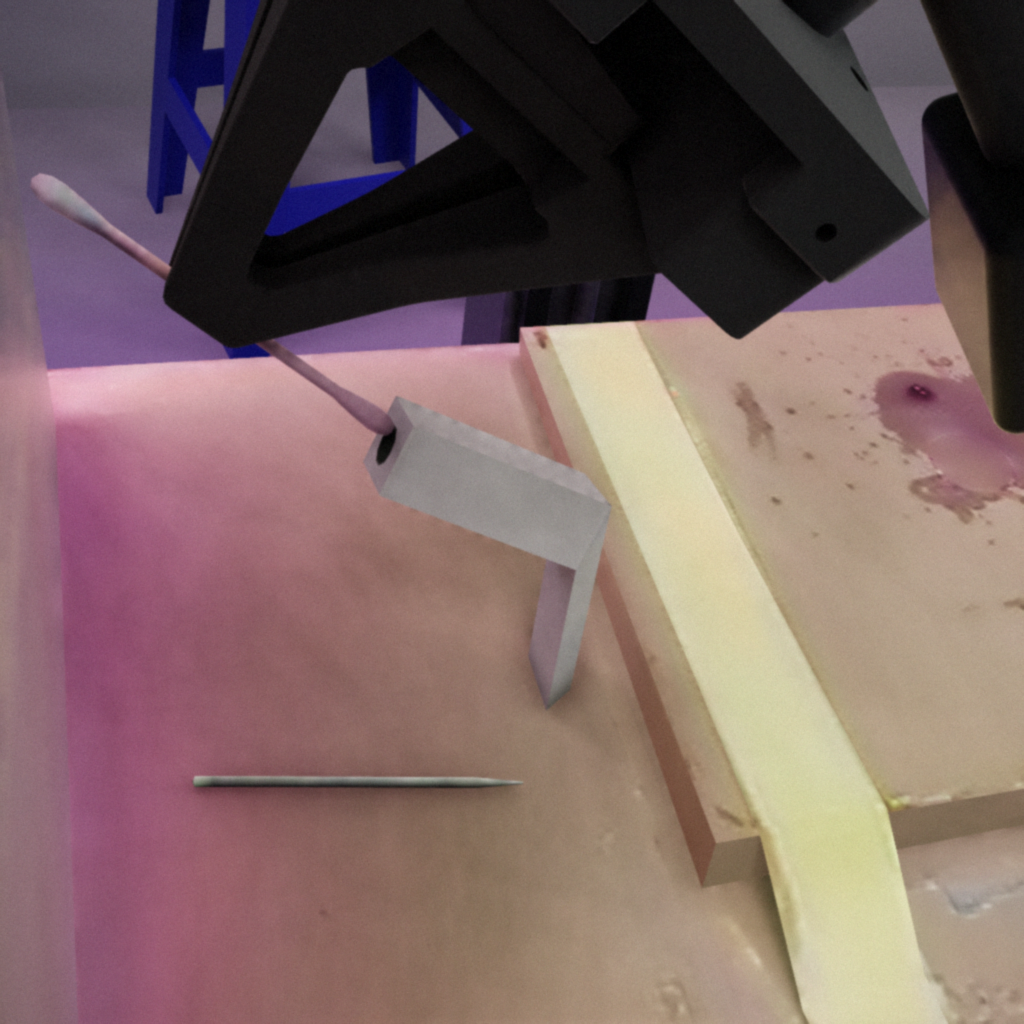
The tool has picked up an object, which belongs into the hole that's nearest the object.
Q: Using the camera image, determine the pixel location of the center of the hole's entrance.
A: [386, 444]
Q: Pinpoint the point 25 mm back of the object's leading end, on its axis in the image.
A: [282, 353]
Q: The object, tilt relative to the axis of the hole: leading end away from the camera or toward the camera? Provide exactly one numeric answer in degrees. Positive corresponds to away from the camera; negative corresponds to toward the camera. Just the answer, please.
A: 9.6
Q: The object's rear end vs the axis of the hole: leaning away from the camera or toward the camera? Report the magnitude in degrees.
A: toward, 9.6°
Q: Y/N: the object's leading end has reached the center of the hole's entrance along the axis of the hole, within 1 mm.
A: yes
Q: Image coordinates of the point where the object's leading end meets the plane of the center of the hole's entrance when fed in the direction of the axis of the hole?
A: [394, 432]
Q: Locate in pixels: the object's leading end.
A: [391, 431]
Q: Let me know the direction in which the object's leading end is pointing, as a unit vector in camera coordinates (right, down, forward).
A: [0.68, 0.48, 0.55]
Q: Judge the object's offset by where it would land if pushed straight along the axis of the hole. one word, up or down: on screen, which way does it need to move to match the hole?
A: down
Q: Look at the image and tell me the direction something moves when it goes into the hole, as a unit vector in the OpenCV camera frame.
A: [0.85, 0.33, 0.42]
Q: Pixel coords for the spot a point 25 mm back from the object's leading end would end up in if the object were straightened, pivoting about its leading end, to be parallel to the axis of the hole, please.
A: [260, 378]
